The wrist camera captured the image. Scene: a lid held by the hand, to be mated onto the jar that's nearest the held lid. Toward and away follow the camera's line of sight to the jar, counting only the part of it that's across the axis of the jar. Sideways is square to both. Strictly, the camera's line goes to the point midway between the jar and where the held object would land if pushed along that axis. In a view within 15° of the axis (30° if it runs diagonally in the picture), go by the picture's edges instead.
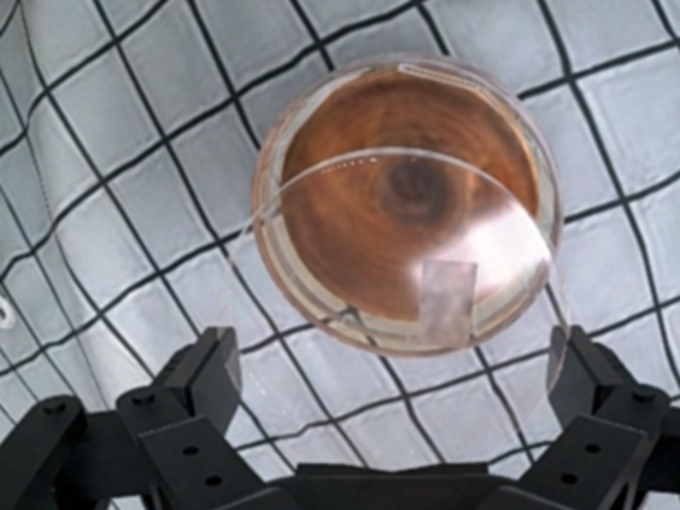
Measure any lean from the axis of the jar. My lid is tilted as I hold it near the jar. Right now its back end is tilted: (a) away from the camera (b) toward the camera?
b

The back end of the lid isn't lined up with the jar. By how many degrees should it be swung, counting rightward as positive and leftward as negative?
-7°

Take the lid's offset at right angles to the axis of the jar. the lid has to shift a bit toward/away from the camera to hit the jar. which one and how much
toward, 21 mm
